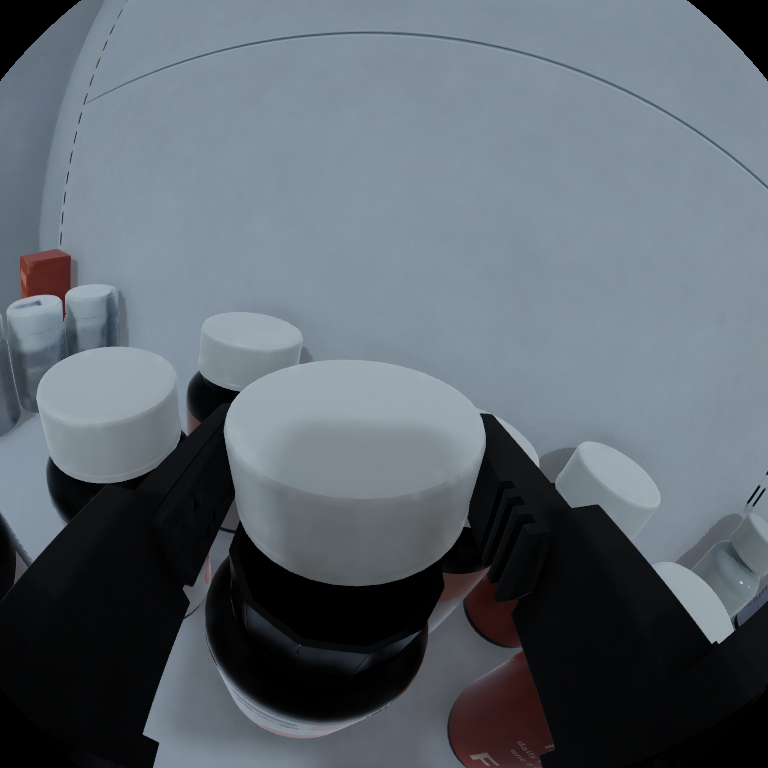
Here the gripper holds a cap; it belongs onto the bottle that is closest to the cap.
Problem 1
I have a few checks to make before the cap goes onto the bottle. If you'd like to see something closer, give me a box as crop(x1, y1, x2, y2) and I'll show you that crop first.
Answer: crop(150, 360, 540, 750)
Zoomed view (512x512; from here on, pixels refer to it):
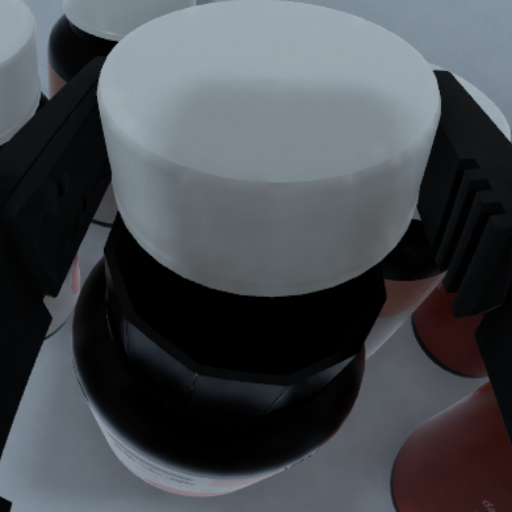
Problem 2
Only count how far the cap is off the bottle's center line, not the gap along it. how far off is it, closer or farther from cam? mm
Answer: farther, 12.9 mm
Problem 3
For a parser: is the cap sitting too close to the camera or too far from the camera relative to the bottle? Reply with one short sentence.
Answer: It is too far from the camera.
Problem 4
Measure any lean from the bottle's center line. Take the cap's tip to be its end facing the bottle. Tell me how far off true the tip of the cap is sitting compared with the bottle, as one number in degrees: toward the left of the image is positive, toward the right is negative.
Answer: -11°
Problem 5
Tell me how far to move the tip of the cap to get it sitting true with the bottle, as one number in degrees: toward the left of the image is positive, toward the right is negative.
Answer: 11°
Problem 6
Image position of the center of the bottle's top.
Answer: [251, 253]
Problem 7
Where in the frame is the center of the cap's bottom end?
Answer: [266, 166]
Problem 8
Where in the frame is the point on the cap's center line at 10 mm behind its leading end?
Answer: [268, 115]
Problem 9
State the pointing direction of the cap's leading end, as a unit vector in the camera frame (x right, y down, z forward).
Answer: [-0.08, 0.90, 0.42]
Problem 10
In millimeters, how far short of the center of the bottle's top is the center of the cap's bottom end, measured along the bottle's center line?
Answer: 6.0 mm
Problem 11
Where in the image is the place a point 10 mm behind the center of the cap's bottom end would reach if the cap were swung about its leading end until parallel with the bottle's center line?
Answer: [281, 117]
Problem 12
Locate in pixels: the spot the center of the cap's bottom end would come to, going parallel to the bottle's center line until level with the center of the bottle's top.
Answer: [258, 190]
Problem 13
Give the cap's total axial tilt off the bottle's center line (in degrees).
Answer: 11
